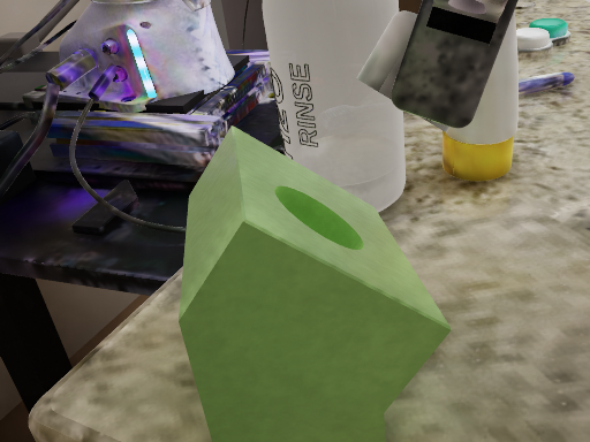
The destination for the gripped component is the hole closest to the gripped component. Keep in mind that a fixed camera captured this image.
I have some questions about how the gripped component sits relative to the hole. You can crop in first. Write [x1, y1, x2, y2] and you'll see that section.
[180, 0, 460, 280]
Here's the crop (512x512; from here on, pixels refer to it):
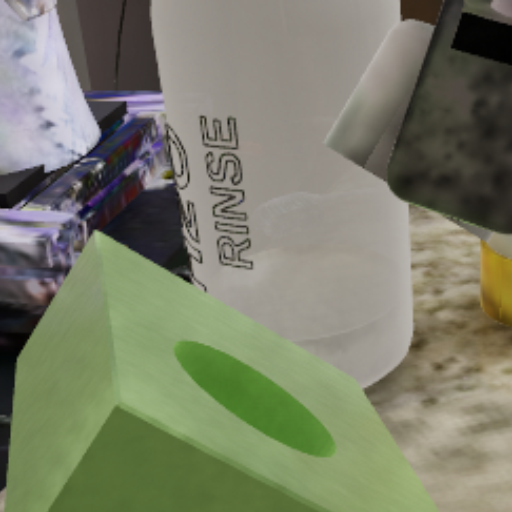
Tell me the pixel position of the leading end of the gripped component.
[404, 193]
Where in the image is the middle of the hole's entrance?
[255, 397]
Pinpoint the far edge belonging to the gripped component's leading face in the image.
[404, 193]
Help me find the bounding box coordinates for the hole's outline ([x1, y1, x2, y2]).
[173, 340, 336, 457]
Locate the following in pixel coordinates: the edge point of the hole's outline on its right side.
[336, 452]
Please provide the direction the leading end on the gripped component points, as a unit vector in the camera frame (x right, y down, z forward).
[-0.50, 0.83, 0.24]
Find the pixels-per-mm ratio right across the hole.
6.0
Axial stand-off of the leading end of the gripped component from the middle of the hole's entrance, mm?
41 mm
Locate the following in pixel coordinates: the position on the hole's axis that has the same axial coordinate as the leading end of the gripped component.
[398, 189]
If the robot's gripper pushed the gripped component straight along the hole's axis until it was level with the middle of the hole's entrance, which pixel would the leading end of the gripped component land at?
[264, 397]
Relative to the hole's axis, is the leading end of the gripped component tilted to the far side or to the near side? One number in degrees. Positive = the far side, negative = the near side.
-2
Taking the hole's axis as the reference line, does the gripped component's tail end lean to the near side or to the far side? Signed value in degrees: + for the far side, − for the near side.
+2
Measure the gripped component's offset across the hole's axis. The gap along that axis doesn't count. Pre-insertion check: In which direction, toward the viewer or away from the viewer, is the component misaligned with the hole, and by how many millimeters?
Away from the viewer, 3 mm
